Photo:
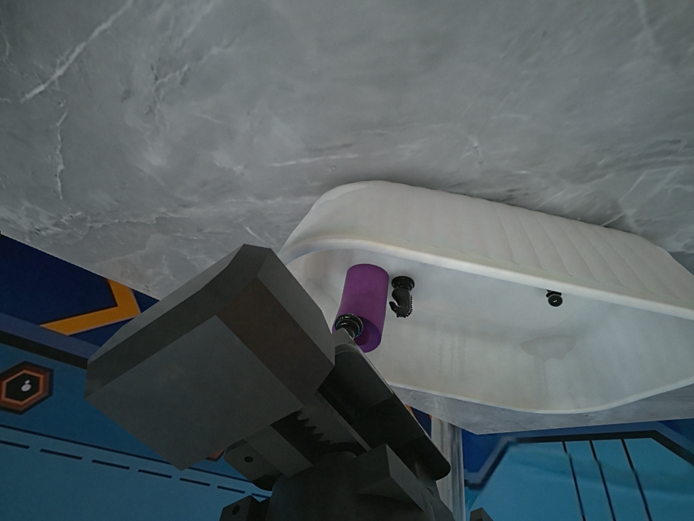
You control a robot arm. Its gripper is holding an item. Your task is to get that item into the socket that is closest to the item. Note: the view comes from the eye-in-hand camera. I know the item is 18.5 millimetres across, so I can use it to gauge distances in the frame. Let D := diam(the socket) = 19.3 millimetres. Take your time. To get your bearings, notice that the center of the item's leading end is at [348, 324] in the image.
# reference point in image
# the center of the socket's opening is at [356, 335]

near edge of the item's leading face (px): [351, 313]
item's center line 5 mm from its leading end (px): [347, 329]
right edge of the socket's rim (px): [369, 339]
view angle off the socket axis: 44 degrees
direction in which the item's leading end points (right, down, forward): [0.16, -0.46, 0.87]
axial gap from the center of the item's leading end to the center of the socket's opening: 5 mm
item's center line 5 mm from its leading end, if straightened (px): [347, 329]

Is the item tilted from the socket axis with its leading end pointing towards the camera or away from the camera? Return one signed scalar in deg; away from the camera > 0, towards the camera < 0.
3

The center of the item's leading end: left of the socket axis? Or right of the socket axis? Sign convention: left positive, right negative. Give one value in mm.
7

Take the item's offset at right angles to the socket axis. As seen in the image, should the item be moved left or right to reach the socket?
Right

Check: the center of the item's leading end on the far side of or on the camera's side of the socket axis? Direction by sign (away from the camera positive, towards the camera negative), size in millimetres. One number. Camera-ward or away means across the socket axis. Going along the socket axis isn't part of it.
-12

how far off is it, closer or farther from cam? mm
closer, 12 mm
